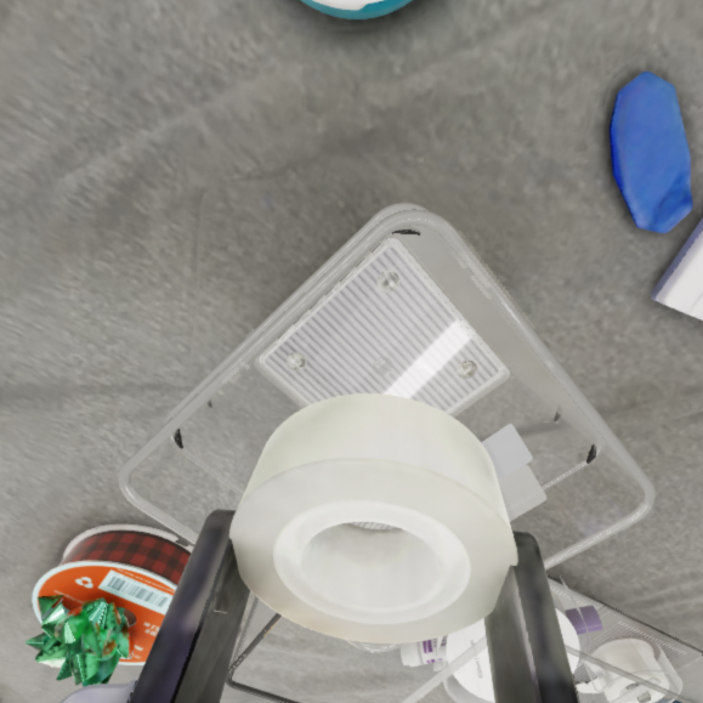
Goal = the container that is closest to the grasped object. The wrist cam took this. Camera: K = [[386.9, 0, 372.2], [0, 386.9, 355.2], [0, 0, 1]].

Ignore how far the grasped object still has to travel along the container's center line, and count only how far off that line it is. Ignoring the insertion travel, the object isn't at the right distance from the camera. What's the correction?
Move it farther from the camera.

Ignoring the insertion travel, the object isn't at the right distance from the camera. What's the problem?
It's too close to the camera.

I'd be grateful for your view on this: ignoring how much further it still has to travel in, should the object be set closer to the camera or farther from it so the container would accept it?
farther

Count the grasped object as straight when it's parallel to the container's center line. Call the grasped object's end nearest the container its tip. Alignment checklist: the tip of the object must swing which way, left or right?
left

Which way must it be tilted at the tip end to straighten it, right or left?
left

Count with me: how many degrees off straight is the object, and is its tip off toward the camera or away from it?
4 degrees, toward the camera.

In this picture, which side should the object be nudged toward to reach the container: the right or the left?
It should be nudged toward the right.
